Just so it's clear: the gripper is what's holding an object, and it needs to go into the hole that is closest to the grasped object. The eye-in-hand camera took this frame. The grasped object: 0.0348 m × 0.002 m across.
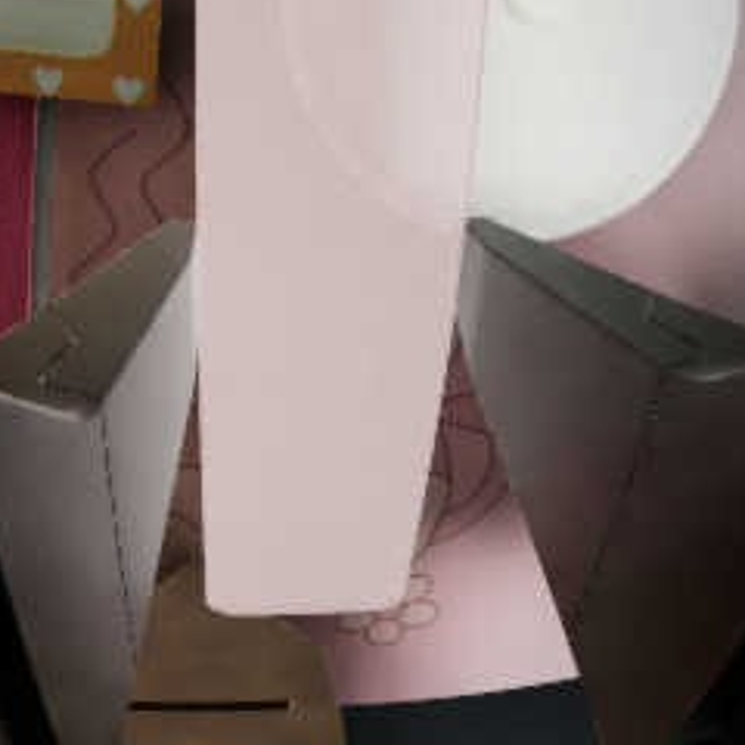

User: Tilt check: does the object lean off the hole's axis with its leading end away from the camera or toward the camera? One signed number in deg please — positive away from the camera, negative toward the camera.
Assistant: 12

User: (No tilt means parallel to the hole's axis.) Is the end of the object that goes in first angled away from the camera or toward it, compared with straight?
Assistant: away

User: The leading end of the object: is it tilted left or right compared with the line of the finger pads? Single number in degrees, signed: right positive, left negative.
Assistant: 0

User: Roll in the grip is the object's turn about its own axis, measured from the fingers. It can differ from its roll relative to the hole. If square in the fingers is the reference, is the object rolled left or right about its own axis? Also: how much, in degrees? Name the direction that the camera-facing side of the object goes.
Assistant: 0°
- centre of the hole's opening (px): (196, 707)
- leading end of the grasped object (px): (304, 609)
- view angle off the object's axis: 36°
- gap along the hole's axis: 26.4 mm
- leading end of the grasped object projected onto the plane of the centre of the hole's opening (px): (300, 699)
